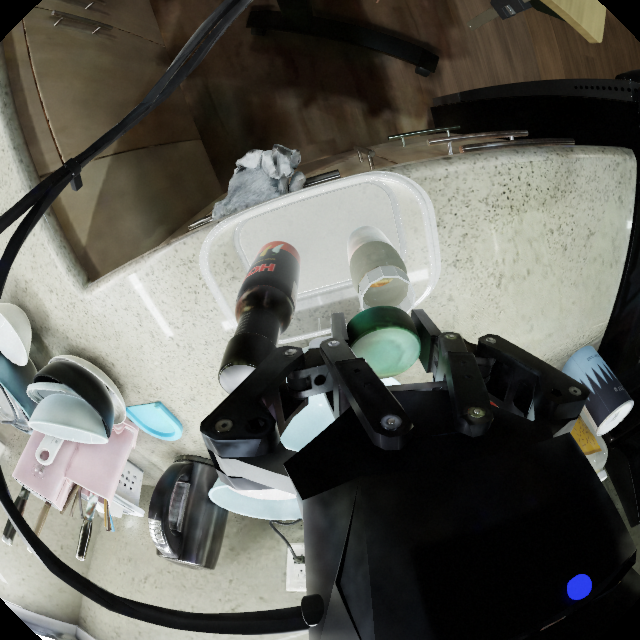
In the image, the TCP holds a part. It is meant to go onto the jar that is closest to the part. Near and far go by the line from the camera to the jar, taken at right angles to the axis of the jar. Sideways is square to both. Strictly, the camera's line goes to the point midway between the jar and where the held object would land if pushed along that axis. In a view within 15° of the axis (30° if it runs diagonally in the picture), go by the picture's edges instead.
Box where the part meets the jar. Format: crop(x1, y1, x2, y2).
crop(270, 250, 420, 400)
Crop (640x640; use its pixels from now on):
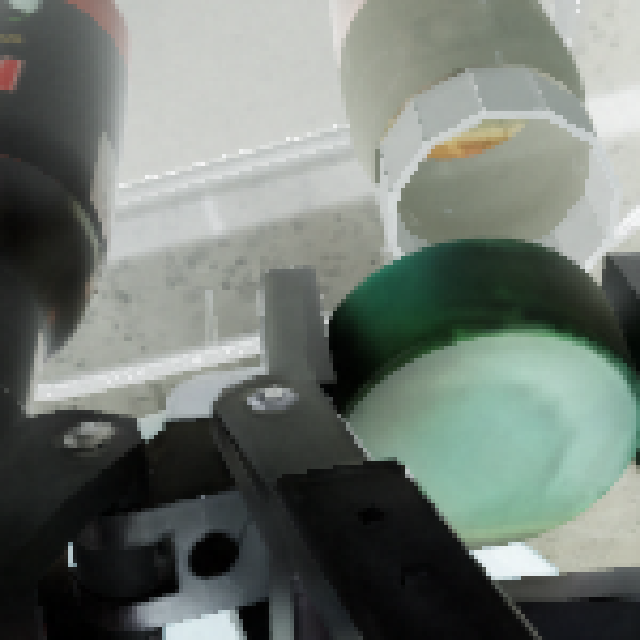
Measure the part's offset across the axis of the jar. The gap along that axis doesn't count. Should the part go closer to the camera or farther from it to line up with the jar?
Closer
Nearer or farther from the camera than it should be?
farther
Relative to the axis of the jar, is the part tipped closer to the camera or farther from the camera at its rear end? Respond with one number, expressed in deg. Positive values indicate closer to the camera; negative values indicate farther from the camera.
-2.8
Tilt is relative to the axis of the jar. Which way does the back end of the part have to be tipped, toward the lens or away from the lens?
Toward the lens
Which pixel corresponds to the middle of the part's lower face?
x=464, y=358
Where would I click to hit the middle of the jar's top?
x=505, y=215
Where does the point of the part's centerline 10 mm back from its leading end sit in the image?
x=476, y=410
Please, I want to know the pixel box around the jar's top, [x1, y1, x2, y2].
[387, 109, 620, 312]
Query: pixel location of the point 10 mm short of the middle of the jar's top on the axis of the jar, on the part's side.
x=519, y=252
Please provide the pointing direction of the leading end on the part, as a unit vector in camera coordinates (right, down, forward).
[-0.01, -0.63, 0.78]
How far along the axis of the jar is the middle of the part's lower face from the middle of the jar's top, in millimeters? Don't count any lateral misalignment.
27.2 mm
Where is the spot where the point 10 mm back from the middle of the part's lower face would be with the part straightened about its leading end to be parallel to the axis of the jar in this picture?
x=476, y=407
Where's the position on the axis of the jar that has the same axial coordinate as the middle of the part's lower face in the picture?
x=544, y=325
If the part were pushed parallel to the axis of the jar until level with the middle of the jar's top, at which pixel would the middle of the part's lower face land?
x=435, y=246
